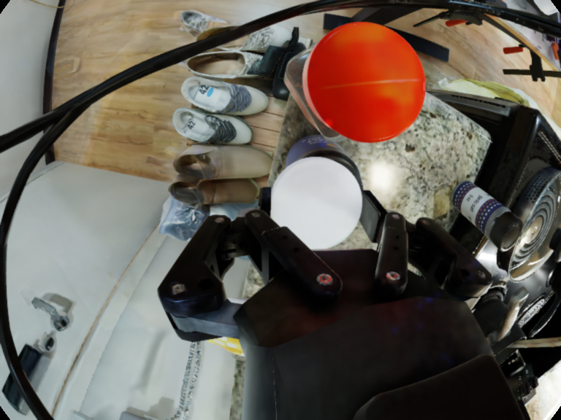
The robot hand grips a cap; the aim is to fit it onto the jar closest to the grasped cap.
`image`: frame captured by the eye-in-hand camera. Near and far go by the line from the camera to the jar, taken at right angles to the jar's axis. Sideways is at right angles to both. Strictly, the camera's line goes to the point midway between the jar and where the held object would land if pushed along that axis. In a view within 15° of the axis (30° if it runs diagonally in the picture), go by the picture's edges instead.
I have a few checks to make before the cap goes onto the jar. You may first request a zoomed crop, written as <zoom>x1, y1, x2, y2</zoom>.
<zoom>170, 110, 370, 310</zoom>
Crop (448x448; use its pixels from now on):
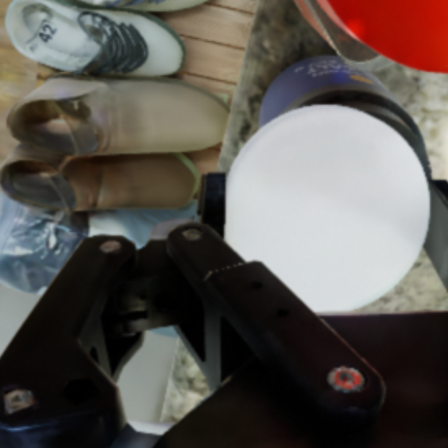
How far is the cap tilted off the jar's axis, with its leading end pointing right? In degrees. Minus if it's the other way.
-6
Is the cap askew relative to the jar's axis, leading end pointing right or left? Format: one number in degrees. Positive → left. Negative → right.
6
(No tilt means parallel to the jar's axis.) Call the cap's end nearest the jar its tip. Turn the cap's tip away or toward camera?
toward
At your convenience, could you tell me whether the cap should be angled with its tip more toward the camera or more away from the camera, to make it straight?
Toward
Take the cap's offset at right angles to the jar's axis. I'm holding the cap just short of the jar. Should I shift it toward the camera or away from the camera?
I should shift it away from the camera.
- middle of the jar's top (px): [354, 191]
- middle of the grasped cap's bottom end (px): [324, 207]
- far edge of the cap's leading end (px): [358, 293]
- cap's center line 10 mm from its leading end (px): [330, 216]
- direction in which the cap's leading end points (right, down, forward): [-0.02, -0.28, 0.96]
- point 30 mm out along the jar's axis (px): [372, 234]
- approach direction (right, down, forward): [-0.01, -0.49, 0.87]
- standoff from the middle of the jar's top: 14 mm
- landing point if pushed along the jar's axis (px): [318, 188]
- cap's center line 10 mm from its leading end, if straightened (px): [329, 222]
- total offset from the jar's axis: 13 mm
